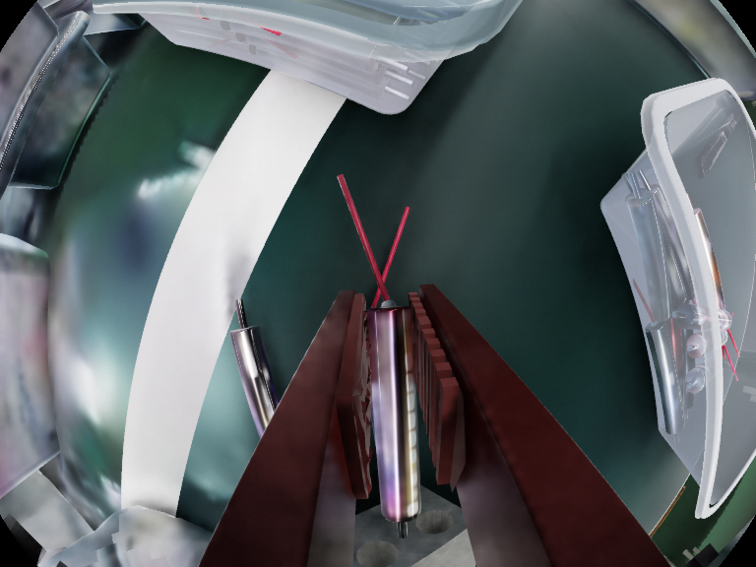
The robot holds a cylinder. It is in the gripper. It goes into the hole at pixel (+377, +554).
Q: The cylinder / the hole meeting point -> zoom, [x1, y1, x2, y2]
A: [330, 387, 510, 567]
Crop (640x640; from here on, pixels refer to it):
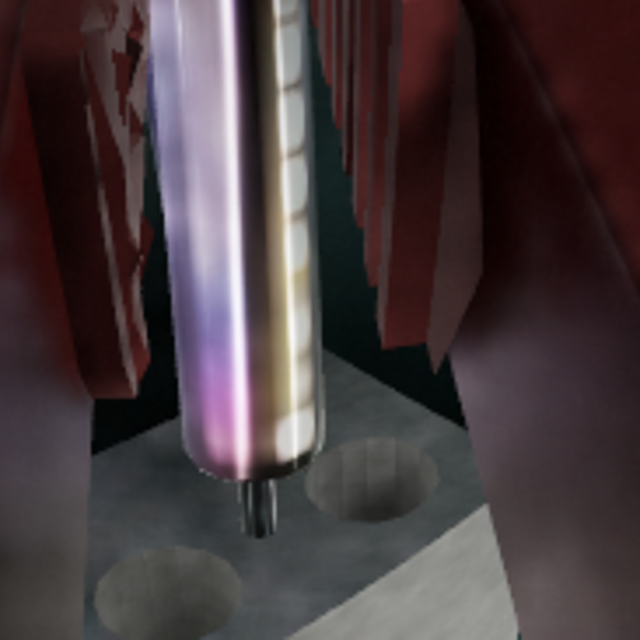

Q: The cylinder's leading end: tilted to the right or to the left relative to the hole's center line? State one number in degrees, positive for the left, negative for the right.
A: 1.3

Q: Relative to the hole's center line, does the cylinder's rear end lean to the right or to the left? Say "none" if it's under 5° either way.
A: none

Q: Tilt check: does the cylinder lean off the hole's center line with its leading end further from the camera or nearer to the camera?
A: Nearer

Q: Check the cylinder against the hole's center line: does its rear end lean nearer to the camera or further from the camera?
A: Further

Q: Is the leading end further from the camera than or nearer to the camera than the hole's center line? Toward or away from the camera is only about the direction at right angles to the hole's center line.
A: Further

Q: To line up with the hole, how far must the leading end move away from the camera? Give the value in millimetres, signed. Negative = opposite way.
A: -2.1

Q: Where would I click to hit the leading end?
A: [259, 530]

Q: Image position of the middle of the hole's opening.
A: [168, 594]

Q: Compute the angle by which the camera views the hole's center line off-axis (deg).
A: 39.9°

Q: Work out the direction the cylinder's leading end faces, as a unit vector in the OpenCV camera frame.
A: [0.07, 0.99, -0.08]

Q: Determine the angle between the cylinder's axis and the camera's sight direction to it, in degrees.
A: 46.9°

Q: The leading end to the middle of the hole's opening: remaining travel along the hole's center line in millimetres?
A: 5.5 mm

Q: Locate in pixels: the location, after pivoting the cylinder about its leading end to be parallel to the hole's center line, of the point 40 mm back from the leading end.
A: [224, 149]
